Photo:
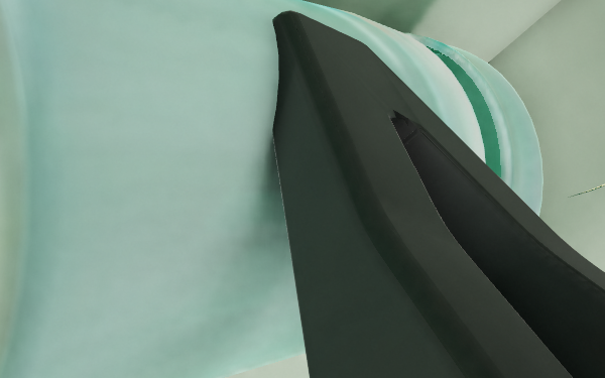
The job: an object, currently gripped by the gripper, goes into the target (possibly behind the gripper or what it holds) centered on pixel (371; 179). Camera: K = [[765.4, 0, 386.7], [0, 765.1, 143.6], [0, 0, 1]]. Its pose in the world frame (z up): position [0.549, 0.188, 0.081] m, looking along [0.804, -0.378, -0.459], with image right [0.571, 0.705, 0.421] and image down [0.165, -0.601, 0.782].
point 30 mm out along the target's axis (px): (240, 150)
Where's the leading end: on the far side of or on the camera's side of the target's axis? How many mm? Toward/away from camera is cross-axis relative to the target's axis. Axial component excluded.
2.3 mm to the camera's side
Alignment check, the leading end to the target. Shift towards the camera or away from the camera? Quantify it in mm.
2.3 mm away
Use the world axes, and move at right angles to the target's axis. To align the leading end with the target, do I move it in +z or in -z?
-z
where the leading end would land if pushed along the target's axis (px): (381, 181)
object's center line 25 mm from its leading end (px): (238, 176)
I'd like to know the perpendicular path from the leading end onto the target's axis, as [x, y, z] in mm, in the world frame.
[0.0, -1.6, -1.7]
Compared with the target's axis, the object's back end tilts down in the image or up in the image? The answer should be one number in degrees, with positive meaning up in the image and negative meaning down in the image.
-7
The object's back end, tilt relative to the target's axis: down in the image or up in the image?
down
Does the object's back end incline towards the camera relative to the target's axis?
yes
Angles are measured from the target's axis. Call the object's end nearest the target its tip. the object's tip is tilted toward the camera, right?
no
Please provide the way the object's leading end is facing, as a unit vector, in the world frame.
[0.98, 0.00, -0.18]
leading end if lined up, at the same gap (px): (333, 170)
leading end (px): (344, 173)
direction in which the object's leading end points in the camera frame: [0.49, 0.02, 0.87]
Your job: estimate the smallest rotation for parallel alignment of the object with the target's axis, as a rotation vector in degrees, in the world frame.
[0, -10, 0]
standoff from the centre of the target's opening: 10.0 mm
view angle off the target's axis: 37°
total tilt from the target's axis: 10°
